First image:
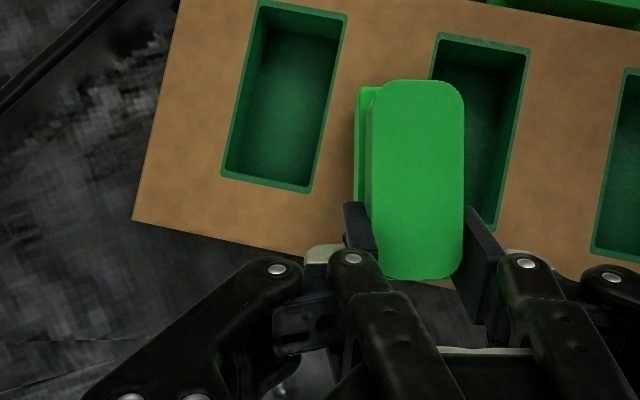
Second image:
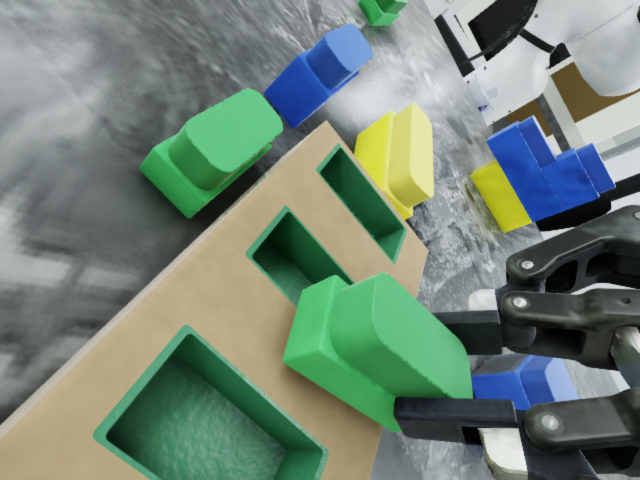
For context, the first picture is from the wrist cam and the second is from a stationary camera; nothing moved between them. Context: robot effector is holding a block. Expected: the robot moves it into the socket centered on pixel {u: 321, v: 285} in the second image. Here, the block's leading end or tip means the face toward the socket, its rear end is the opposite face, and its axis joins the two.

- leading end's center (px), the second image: x=348, y=362
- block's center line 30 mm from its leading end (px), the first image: x=414, y=180
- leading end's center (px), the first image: x=397, y=186
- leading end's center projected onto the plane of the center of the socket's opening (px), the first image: x=396, y=187
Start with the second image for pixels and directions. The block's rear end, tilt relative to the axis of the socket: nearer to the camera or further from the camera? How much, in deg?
further, 4°
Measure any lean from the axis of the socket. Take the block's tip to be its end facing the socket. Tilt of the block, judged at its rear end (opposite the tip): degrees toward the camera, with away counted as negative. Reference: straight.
-4°
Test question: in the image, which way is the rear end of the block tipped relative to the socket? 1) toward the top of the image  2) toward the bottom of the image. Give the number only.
1
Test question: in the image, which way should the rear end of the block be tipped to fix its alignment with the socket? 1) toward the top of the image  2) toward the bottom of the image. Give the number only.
2
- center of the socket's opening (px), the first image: x=465, y=131
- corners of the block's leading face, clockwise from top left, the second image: x=302, y=288, x=397, y=362, x=394, y=433, x=281, y=362
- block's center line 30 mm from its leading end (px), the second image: x=413, y=345
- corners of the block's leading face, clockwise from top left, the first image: x=354, y=98, x=441, y=100, x=439, y=274, x=352, y=273
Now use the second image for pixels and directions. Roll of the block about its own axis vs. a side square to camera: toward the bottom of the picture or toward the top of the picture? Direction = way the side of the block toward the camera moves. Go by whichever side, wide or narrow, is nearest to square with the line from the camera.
up
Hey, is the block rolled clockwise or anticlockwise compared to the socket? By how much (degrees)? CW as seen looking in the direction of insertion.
anticlockwise, 11°
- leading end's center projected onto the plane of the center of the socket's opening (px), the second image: x=341, y=363
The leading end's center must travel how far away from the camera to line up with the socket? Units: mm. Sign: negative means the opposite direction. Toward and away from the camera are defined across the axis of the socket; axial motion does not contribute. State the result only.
1
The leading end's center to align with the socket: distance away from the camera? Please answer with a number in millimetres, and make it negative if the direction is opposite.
1
